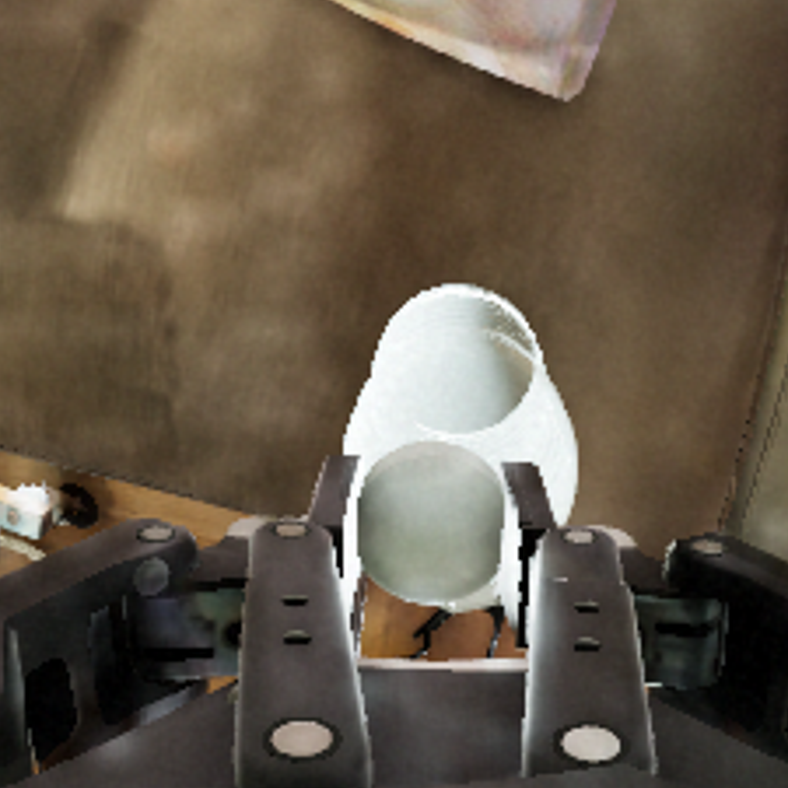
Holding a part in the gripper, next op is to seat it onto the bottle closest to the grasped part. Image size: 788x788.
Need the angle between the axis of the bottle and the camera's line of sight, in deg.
26
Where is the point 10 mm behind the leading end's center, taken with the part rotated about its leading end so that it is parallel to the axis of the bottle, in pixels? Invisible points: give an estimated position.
(431, 533)
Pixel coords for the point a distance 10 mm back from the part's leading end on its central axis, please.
(432, 531)
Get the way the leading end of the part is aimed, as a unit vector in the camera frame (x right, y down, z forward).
[-0.09, -0.07, 0.99]
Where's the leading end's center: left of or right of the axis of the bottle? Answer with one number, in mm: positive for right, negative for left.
-6.0
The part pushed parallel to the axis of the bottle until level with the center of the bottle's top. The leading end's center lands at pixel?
(432, 498)
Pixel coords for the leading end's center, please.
(432, 512)
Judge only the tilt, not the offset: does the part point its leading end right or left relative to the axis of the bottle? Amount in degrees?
1° left
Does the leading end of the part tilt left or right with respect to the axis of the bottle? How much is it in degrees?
1° left
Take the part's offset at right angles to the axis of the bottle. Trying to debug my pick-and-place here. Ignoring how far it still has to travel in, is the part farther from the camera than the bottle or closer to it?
Closer
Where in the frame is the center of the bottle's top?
(463, 562)
